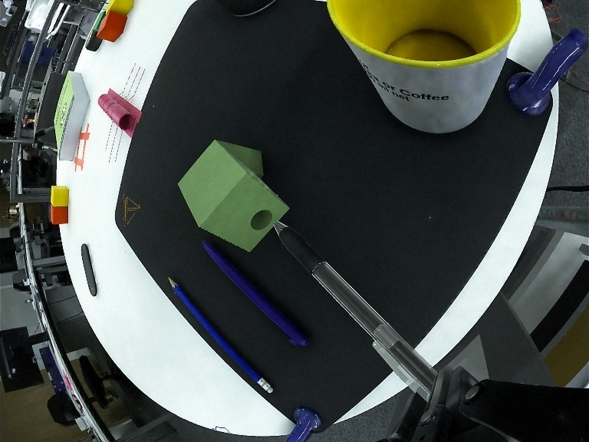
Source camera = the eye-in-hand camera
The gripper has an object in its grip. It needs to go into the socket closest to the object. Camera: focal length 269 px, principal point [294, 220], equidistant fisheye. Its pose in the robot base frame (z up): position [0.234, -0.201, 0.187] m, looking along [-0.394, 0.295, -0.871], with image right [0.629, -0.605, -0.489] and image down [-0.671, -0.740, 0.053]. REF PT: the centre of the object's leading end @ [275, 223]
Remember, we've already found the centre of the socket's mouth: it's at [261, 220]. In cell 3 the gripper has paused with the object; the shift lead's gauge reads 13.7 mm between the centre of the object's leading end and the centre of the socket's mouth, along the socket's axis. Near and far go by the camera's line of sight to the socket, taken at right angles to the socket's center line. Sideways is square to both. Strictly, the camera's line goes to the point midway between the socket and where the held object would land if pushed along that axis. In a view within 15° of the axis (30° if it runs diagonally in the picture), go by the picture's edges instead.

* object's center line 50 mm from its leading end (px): [331, 281]
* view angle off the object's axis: 54.4°
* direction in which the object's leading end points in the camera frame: [-0.60, -0.59, 0.55]
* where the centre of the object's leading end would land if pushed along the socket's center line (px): [264, 210]
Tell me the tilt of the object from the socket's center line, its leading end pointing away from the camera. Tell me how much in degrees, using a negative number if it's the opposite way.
-5.2
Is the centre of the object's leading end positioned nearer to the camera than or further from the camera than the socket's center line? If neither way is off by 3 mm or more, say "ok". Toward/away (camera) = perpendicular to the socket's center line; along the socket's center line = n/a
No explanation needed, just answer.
nearer
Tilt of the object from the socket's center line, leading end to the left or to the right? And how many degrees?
left, 1.5°
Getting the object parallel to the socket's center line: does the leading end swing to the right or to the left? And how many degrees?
right, 1.5°
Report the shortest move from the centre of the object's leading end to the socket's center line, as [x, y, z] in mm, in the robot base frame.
[-6.7, -2.0, -1.3]
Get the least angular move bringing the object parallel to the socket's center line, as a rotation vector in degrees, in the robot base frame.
[-5, -1, 1]
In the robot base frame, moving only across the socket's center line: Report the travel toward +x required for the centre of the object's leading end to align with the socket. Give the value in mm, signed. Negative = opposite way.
-6.7
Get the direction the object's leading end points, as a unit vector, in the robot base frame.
[-0.20, 0.96, -0.21]
